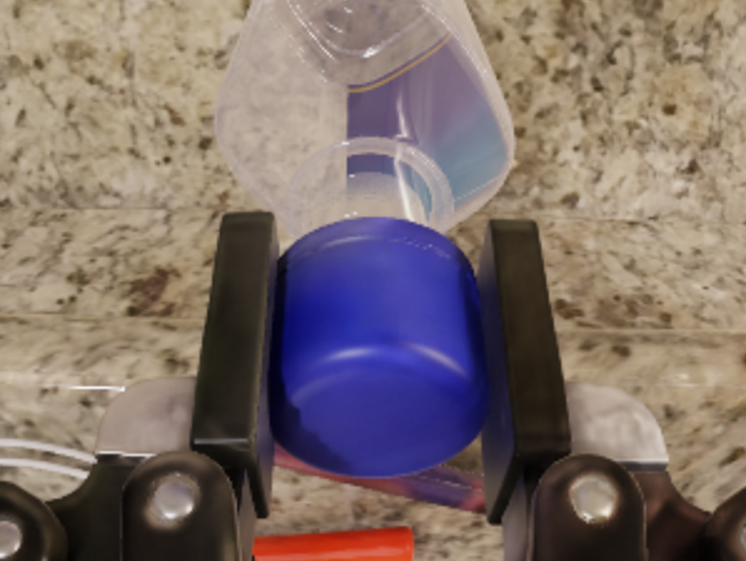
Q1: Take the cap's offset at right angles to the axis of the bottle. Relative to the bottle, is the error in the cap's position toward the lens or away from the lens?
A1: Toward the lens
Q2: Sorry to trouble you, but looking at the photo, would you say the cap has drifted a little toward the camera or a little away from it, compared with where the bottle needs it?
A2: toward
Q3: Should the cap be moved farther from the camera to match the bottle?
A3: Yes
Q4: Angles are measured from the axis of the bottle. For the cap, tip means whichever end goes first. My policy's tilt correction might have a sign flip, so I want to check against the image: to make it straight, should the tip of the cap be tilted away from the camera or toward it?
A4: The tip should be tilted away from the camera.
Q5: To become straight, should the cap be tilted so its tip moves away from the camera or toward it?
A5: It should be tilted so its tip moves away from the camera.
